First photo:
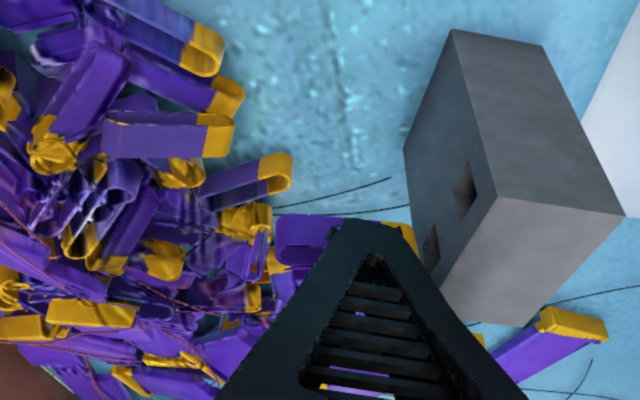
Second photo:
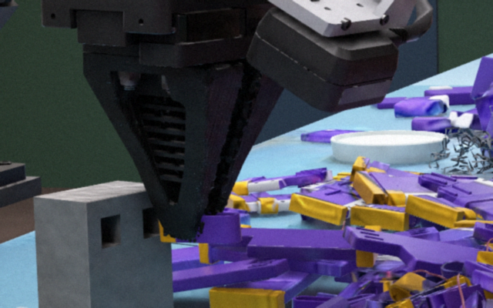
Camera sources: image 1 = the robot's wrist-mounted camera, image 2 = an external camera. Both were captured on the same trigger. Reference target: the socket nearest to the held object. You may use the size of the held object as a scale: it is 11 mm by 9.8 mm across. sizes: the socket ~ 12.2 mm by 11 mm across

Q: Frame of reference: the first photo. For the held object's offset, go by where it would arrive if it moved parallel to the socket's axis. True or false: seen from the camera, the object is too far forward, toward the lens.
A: False
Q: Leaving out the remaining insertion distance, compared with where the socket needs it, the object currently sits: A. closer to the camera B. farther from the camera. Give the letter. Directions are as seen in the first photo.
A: B
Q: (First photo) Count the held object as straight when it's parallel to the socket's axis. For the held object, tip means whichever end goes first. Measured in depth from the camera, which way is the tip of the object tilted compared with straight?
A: Away from the camera
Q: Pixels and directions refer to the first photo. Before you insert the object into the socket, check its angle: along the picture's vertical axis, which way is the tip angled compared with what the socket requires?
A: Up
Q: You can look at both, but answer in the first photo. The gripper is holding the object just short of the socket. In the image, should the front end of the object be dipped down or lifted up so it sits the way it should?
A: down
